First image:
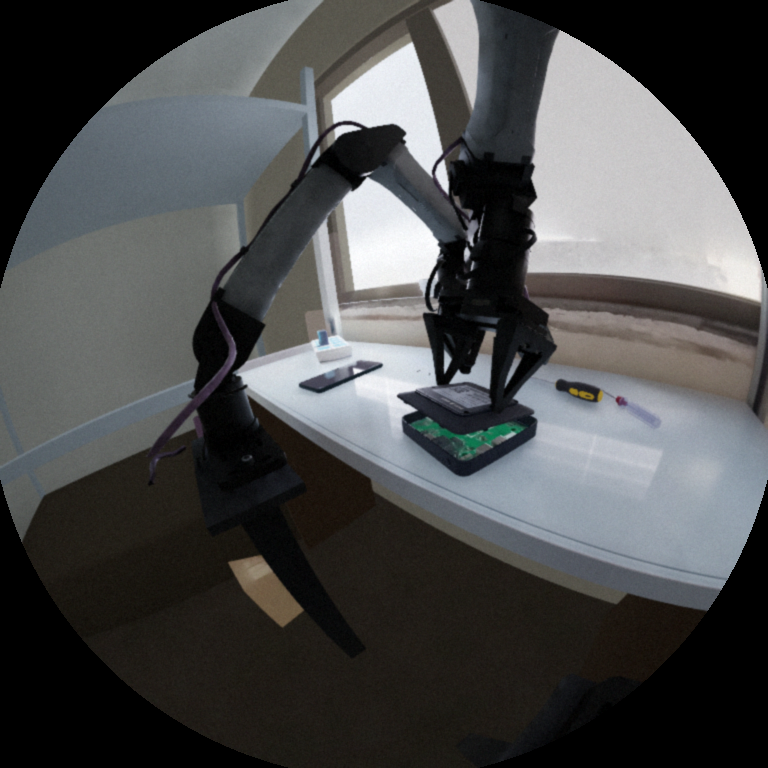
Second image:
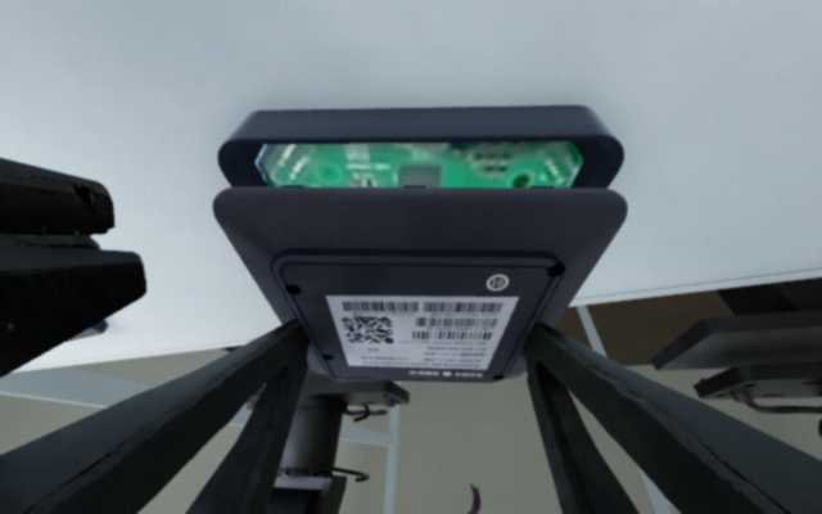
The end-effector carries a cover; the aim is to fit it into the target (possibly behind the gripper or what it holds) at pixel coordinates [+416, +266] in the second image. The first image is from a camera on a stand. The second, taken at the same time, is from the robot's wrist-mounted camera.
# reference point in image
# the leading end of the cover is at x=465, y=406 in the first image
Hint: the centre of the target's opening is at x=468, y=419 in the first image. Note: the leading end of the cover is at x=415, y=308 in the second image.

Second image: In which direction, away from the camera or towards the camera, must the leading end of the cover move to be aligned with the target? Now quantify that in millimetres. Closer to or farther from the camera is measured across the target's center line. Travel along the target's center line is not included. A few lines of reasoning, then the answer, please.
The second image: leading end at x=415, y=308, target at x=416, y=266
The first image: leading end at x=465, y=406, target at x=468, y=419
Let g be the gap along the axis, d the offset away from the second image's camera, and s the offset to the right in the second image
s ≈ -0.1 mm
In the second image it looks 16.3 mm out along the axis: 0.81 g + 0.58 d = 16.3
In the first image it looks 12.8 mm out along the axis: 0.88 g - 0.31 d - 0.36 s = 12.8
Solving: g = 16.4 mm, d = 5.3 mm
Answer: Towards, 5.3 mm
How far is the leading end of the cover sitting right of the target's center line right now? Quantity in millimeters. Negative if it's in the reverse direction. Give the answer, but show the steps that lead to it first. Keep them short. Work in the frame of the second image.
Leading end at x=415, y=308, target at x=416, y=266
Gap along the axis ≈ 16.3 mm
Pushed straight in, it lands at x=416, y=274
Its miss has a component of 0.2 px left
Scale that way ≈ 2.38 px/mm
Offset = 0.2 / 2.38 = 0.1 mm
Answer: -0.1
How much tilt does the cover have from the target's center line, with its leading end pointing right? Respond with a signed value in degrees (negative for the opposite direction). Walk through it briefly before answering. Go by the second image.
Leading end at x=415, y=308
10 mm back along its center line: x=415, y=331
If it were straight, that would be at x=415, y=333
The difference has a component of 0.0 px right
At about 2.74 px/mm, that's 0.0 / 2.74 = 0.0 mm
Its tail end leans asin(0.0 / 10) = 0° that way
Answer: 0
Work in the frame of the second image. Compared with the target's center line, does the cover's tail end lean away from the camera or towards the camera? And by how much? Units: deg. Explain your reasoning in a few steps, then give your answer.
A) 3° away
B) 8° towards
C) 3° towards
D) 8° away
If it were straight, the cover would be seen about 63° from end-on
It's seen about 55° from end-on
Its tail end leans 63 - 55 = 8° towards the camera, so its leading end points away from the camera
Answer: B
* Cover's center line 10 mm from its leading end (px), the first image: x=466, y=397
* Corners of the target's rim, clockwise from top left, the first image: x=399, y=417, x=471, y=391, x=539, y=419, x=463, y=463
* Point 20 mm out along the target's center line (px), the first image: x=468, y=401
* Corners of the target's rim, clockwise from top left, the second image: x=206, y=145, x=635, y=139, x=513, y=322, x=325, y=320
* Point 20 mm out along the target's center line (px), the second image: x=415, y=311
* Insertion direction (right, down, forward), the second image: [0.03, -0.79, 0.61]
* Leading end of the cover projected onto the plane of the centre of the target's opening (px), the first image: x=465, y=420
